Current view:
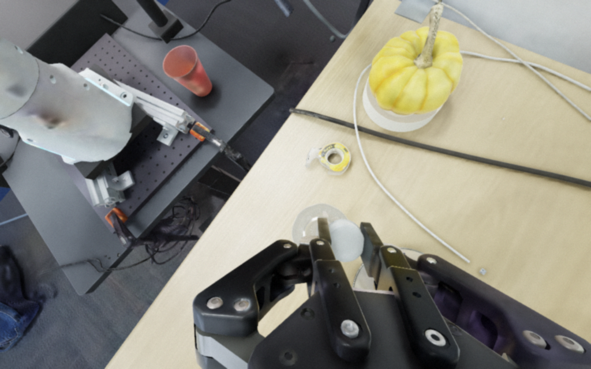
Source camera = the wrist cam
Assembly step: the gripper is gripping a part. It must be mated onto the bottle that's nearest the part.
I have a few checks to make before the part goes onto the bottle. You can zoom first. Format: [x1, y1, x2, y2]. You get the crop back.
[280, 160, 420, 300]
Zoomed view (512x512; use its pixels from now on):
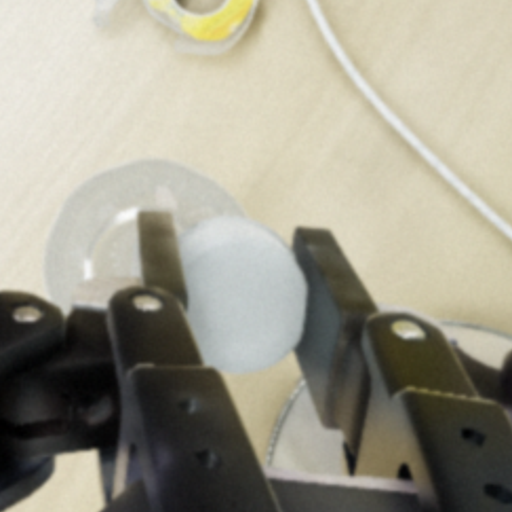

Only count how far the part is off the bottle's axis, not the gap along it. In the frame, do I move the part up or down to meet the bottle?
up

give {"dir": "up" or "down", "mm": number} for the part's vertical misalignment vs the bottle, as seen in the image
{"dir": "down", "mm": 2.4}

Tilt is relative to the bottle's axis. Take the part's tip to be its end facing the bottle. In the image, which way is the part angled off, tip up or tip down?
Tip up

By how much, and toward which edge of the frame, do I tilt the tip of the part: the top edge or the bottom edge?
14° toward the bottom edge
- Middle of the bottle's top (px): (146, 271)
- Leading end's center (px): (229, 286)
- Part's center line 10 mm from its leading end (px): (237, 302)
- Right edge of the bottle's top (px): (201, 271)
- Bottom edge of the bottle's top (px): (147, 328)
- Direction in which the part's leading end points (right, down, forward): [0.06, -0.05, 1.00]
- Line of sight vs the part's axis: 19 degrees
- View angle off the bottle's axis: 2 degrees

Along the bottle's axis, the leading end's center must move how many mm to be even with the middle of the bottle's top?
Unclear from nearly end-on: about 9 to 30 mm. A side view would help.
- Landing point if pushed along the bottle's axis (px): (222, 282)
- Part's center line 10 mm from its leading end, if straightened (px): (232, 288)
